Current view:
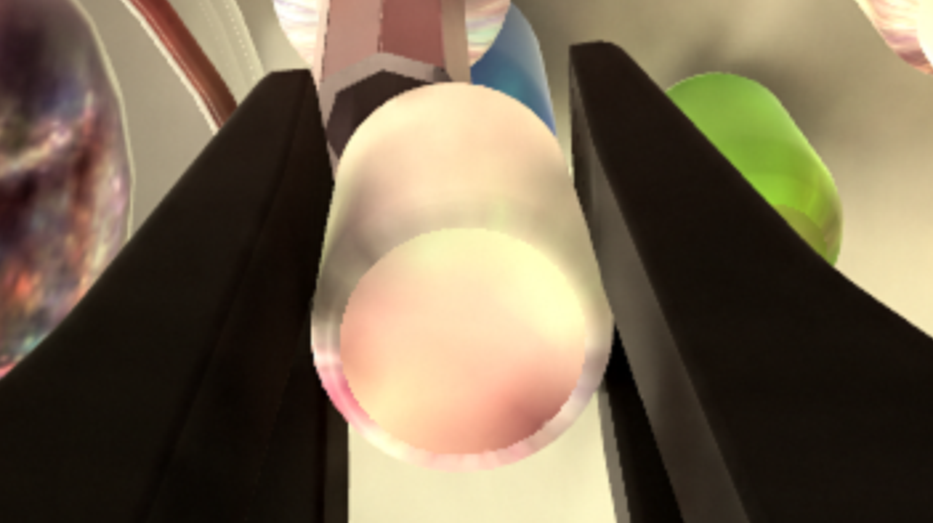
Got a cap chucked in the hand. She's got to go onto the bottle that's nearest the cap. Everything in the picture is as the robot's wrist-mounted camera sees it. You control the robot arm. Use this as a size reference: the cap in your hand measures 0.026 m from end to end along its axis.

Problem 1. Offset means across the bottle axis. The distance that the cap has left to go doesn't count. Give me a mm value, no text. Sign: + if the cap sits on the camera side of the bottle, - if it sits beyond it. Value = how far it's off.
-2.1

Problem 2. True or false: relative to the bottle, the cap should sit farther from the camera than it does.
False

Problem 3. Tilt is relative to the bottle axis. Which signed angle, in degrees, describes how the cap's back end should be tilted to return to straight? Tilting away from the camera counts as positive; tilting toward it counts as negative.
+11°

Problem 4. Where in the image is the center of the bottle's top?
(389, 129)

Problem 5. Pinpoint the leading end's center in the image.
(452, 191)

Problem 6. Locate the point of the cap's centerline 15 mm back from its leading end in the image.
(457, 268)

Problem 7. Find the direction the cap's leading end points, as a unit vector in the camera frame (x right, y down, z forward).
[-0.02, -0.25, 0.97]

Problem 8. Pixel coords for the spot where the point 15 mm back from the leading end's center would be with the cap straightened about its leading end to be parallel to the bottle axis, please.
(459, 311)

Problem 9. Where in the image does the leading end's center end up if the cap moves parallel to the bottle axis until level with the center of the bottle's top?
(449, 152)
